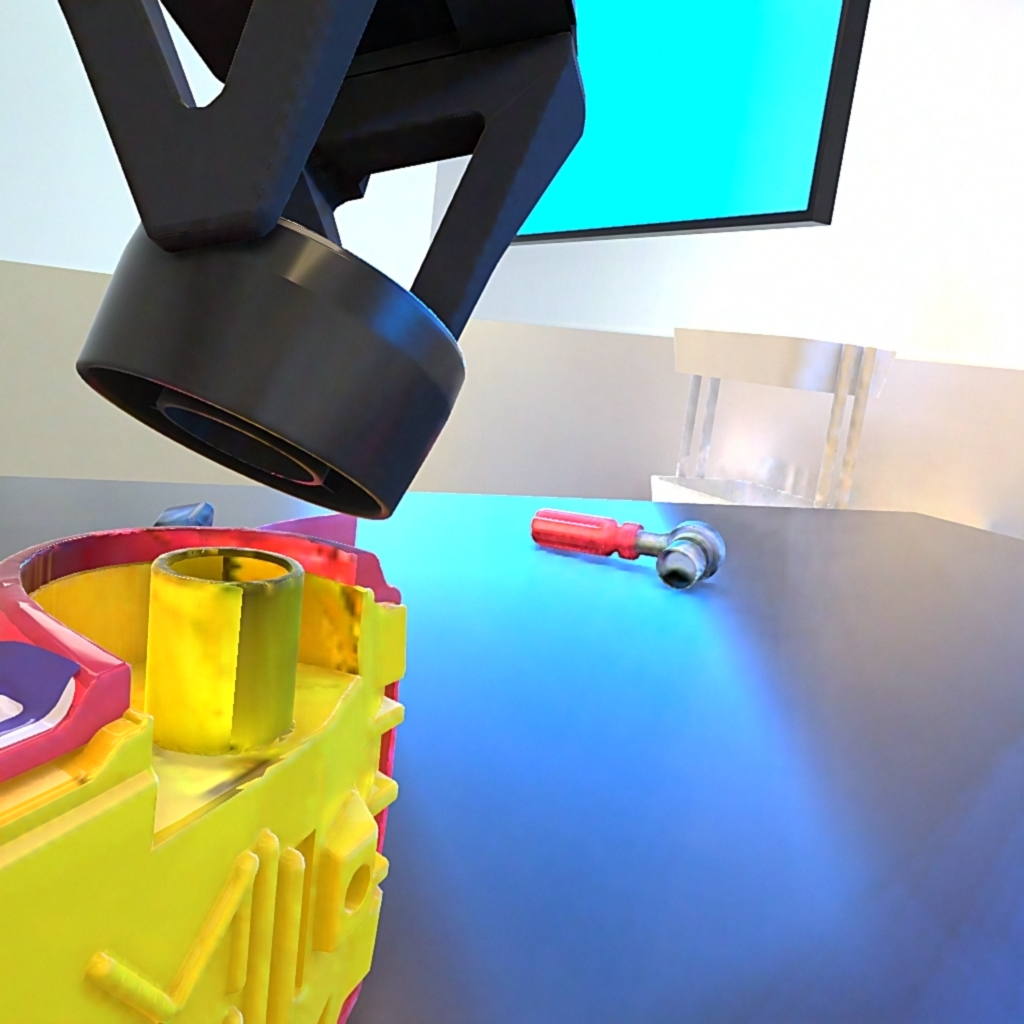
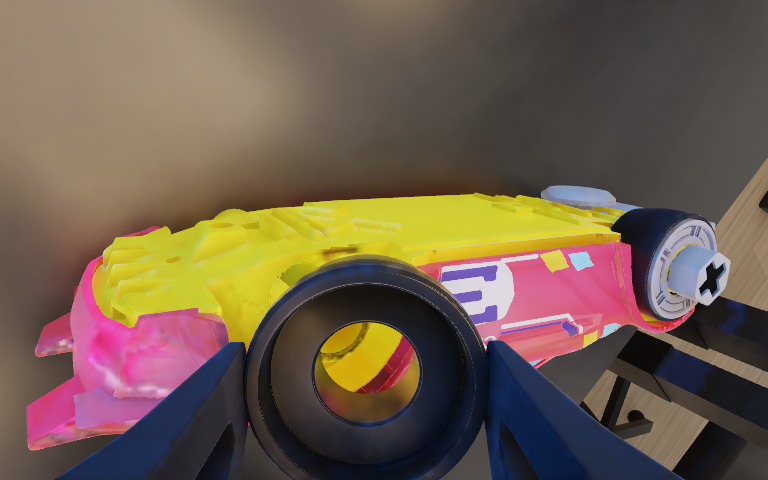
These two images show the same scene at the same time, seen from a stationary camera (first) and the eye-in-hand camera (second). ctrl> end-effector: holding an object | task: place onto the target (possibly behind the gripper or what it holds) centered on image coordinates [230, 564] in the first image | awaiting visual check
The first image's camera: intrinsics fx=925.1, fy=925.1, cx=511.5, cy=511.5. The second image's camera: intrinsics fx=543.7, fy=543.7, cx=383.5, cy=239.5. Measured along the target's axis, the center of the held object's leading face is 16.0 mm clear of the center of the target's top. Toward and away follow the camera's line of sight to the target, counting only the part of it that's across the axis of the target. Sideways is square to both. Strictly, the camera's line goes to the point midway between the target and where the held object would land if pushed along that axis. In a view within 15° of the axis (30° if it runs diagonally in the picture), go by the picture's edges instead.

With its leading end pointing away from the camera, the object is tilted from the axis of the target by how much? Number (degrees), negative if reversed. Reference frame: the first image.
-18
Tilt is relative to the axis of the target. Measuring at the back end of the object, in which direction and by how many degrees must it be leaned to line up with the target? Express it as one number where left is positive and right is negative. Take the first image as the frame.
+22°
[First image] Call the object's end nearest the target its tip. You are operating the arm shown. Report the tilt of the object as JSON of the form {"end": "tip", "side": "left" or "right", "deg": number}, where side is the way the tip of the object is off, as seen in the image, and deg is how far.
{"end": "tip", "side": "left", "deg": 22}
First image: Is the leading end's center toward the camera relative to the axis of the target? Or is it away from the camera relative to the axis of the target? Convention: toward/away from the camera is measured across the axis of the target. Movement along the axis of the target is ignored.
toward
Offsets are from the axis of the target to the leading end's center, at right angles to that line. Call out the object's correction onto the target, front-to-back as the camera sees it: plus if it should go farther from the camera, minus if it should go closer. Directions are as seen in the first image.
+1 mm
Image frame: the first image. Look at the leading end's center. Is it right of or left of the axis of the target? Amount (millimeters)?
0 mm
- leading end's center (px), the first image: (238, 449)
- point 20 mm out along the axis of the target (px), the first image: (239, 419)
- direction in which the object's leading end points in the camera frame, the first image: [-0.38, 0.90, -0.22]
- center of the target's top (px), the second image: (336, 325)
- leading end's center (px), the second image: (367, 348)
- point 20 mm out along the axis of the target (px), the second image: (373, 359)
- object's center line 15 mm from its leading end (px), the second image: (367, 373)
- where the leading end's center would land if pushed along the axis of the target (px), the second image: (338, 323)
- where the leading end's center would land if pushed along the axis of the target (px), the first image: (231, 565)
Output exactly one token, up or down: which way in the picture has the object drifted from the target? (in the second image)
up
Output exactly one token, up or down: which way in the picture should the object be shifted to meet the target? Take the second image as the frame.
down
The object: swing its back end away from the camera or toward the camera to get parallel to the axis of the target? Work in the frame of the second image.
away
